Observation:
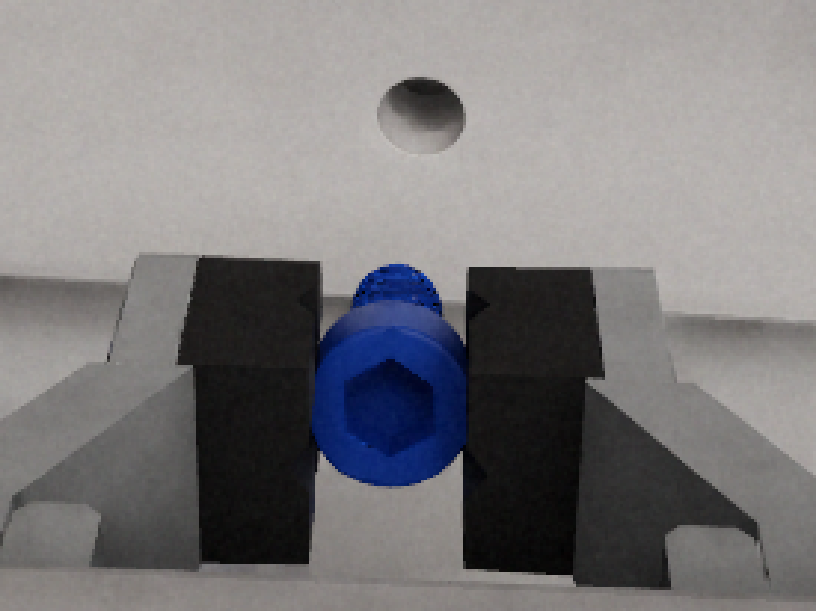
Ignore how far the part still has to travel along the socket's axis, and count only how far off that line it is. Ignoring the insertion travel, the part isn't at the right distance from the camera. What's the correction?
Bring it closer to the camera.
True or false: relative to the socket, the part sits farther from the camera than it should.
True
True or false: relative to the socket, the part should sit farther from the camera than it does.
False
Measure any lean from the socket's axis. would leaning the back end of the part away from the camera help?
yes
